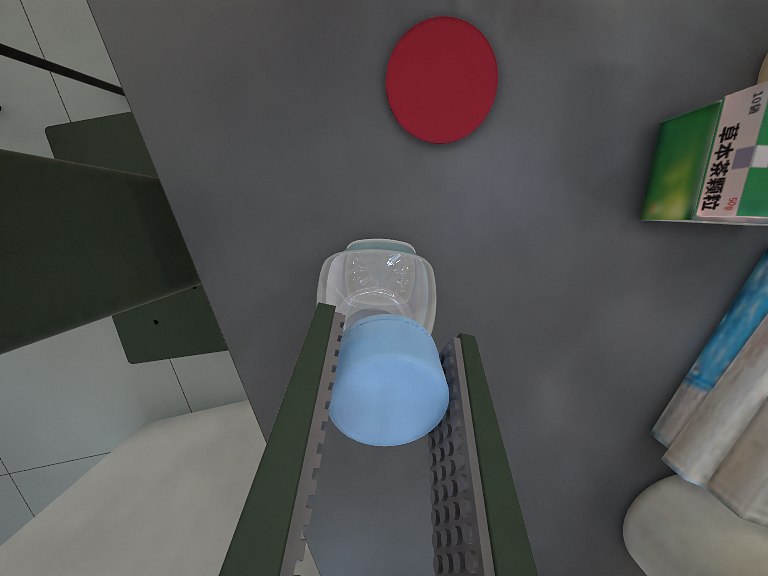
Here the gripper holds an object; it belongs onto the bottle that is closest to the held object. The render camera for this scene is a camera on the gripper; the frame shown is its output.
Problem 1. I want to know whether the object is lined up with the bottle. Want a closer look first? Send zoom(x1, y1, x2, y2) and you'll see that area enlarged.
zoom(230, 200, 460, 430)
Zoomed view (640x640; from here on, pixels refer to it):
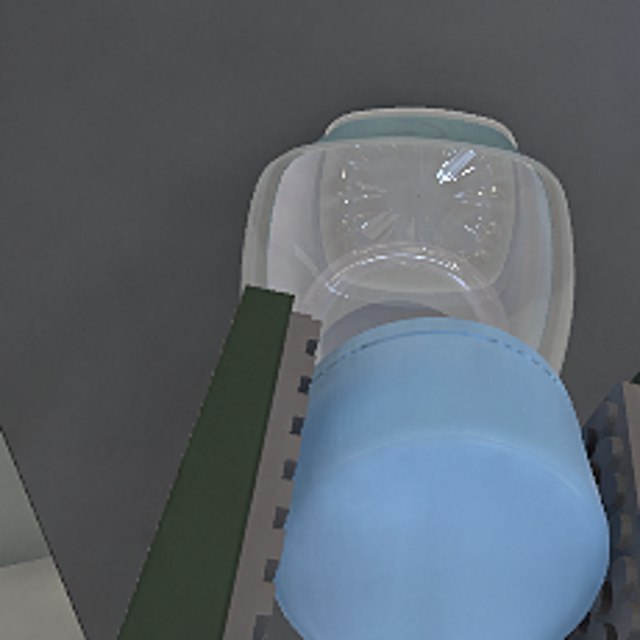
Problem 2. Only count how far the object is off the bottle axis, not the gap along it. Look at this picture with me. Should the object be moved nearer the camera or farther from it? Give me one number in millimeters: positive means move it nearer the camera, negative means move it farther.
-3.1 mm
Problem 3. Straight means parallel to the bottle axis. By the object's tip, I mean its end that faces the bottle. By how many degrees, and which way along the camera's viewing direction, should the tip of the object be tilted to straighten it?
13° away from the camera
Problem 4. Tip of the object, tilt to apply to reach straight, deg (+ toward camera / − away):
-13°
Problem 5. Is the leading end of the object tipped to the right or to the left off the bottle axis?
left
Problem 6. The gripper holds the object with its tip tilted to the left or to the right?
The tip is tilted to the left.
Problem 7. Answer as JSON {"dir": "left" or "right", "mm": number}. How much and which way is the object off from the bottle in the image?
{"dir": "right", "mm": 4.4}
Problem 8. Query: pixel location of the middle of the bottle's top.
[401, 348]
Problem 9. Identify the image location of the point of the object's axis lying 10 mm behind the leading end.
[435, 504]
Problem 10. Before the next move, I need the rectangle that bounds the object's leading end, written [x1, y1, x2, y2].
[285, 315, 574, 548]
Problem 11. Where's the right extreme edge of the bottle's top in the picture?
[511, 354]
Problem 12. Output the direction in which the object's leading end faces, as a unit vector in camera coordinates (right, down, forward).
[-0.05, -0.43, 0.90]
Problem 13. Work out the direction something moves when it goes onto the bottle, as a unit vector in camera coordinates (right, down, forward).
[0.01, -0.22, 0.98]
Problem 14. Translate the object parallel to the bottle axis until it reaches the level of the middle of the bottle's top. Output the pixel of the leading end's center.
[431, 330]
